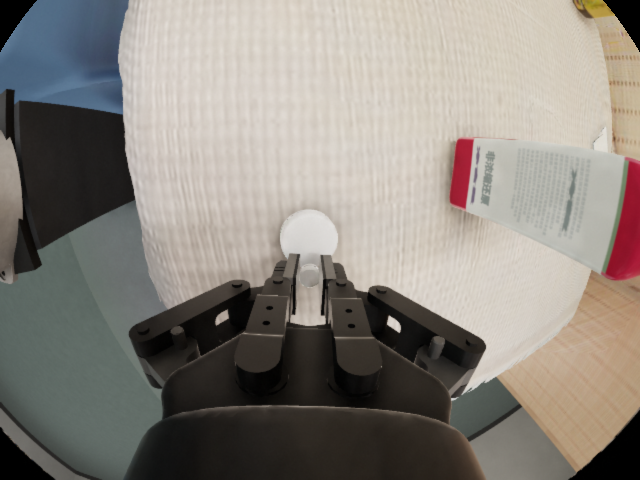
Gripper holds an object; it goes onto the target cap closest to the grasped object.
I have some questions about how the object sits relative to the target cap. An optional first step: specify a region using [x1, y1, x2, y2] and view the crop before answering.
[240, 180, 410, 350]
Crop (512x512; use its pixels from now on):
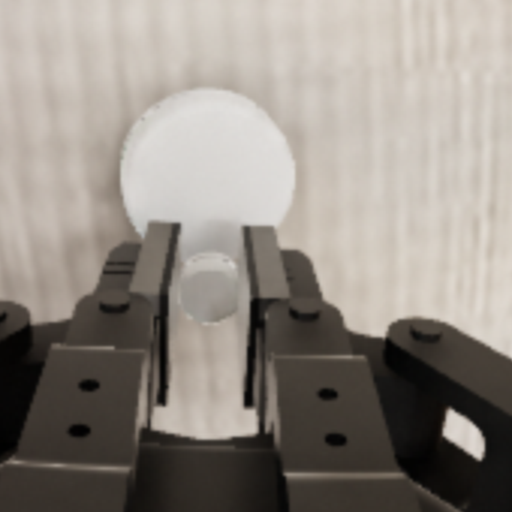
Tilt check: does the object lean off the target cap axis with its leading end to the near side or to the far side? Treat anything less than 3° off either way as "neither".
Far side
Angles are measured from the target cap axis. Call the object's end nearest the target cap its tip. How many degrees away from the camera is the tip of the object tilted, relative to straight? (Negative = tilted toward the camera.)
13°
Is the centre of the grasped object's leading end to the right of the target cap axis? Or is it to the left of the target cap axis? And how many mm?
Left, 7.9 mm
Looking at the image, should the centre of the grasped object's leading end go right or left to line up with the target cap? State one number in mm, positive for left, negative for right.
-7.9
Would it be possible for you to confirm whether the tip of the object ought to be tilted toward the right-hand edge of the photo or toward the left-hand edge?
It ought to be tilted toward the left-hand edge.
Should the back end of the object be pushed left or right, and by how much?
Right, 6°
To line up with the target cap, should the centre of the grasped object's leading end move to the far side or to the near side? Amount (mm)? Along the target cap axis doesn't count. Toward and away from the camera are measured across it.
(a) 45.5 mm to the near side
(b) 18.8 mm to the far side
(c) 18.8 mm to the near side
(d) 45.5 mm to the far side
c
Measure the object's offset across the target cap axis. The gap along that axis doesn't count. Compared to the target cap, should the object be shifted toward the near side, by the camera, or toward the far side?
Toward the near side, 18.8 mm.
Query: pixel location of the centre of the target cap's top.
[211, 187]
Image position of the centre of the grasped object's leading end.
[209, 282]
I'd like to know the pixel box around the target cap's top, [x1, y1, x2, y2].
[125, 104, 295, 265]
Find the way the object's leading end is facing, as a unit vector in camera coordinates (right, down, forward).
[-0.02, -0.17, 0.99]
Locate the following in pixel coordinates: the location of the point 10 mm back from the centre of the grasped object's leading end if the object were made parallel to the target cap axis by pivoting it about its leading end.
[217, 304]
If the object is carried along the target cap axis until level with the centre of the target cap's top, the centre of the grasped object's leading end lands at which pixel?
[206, 273]
